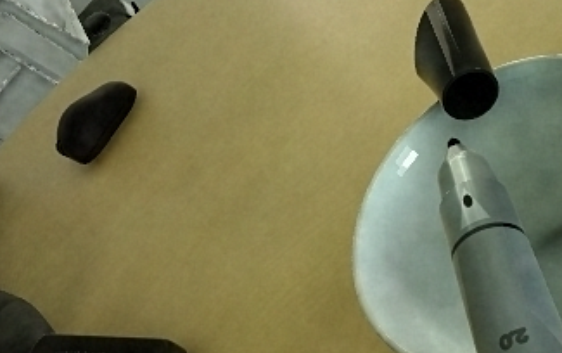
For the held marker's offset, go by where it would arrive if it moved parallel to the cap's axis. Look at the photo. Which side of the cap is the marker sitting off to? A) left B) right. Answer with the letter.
A

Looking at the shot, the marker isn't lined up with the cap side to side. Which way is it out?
Left

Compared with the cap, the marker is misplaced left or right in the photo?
Left

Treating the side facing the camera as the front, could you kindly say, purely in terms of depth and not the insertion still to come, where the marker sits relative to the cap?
In front of it

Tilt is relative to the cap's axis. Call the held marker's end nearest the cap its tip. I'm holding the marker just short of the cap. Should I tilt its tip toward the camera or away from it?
Toward the camera.
